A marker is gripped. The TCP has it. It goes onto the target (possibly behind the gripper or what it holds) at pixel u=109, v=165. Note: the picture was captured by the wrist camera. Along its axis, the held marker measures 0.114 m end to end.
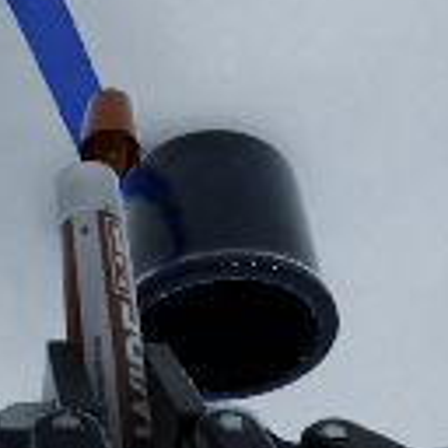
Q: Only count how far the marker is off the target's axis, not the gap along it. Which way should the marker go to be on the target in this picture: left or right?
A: right
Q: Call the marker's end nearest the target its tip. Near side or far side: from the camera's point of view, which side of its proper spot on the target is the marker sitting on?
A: Near side
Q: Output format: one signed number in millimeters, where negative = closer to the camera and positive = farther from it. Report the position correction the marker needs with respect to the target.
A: 4.7
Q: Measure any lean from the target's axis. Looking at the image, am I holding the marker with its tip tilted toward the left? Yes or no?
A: Yes
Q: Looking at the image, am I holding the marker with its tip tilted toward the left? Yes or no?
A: Yes
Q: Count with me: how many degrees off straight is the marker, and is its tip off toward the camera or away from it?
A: 5 degrees, toward the camera.
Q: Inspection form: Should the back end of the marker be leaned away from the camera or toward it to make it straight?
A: The back end should be leaned 5° toward the camera.
